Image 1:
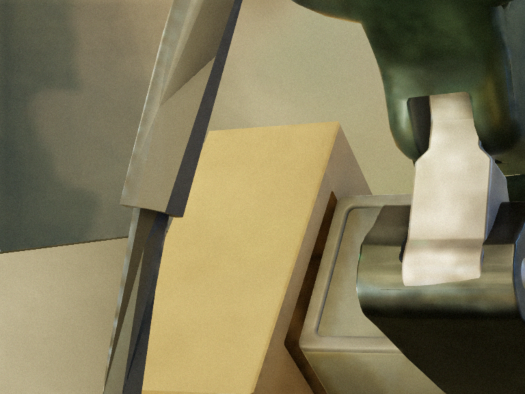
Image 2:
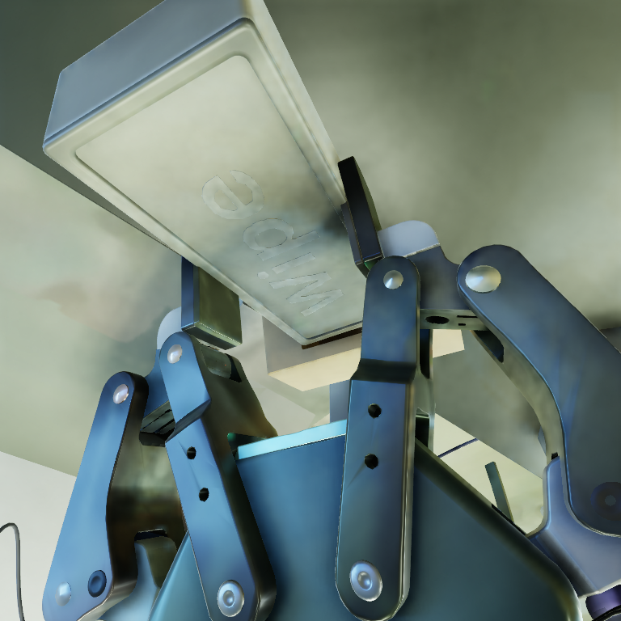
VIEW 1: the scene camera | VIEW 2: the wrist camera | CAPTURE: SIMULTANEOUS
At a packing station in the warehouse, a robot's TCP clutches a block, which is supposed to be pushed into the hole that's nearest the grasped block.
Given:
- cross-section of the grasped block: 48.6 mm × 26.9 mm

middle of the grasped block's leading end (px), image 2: (346, 304)
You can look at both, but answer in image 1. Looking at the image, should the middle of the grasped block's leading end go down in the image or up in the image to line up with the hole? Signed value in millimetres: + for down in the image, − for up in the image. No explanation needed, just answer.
-0.3
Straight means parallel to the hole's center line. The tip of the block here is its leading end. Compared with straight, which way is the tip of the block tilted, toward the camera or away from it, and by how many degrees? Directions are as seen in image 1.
Toward the camera, 2°
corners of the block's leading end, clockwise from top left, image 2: (295, 296), (389, 261), (405, 312), (303, 346)
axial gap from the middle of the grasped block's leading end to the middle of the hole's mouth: 1.8 mm
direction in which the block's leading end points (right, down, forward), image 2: [0.40, 0.38, 0.83]
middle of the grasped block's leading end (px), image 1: (334, 297)
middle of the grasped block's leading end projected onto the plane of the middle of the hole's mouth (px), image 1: (327, 297)
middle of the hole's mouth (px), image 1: (327, 296)
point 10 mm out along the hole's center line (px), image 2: (340, 298)
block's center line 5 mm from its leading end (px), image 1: (351, 297)
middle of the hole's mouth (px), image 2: (347, 306)
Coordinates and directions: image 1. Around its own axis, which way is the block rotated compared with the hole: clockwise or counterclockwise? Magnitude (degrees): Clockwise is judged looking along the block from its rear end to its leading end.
counterclockwise, 2°
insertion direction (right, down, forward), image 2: [0.38, 0.37, 0.85]
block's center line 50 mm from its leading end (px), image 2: (300, 248)
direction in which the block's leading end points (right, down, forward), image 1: [-0.90, 0.04, 0.43]
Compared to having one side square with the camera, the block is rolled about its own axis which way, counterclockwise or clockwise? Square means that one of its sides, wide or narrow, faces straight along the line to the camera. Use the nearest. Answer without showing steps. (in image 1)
clockwise
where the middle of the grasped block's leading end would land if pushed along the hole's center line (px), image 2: (347, 305)
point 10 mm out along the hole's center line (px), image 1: (362, 296)
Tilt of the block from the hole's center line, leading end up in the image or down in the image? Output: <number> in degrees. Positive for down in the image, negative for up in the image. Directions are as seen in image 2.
+1
